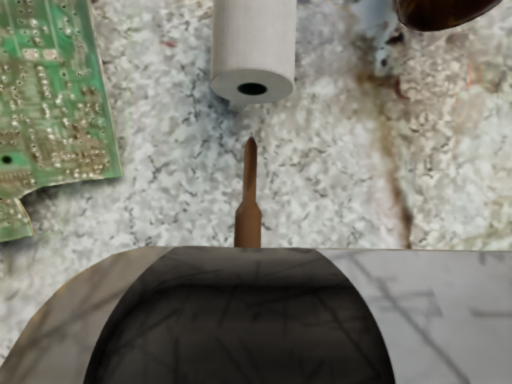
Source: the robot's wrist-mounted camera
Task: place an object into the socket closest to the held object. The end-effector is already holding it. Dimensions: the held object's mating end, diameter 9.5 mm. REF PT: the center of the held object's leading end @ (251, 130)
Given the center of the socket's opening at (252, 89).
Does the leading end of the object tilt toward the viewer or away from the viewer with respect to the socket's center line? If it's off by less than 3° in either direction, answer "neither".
away
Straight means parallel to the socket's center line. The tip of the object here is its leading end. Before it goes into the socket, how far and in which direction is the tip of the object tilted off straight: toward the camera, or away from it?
12° away from the camera
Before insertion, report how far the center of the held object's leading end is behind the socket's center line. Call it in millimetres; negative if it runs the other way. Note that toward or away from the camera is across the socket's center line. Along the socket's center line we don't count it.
-6.0
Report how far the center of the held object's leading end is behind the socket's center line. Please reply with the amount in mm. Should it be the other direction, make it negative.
-6.0
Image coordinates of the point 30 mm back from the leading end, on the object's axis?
(248, 206)
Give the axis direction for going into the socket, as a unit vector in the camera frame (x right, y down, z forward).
[0.03, -1.00, 0.00]
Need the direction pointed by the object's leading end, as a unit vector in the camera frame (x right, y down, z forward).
[0.03, -0.98, 0.21]
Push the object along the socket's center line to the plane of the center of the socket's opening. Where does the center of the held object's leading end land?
(253, 82)
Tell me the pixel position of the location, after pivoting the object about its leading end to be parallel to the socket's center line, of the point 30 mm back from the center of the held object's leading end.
(249, 207)
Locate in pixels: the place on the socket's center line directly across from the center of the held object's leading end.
(251, 134)
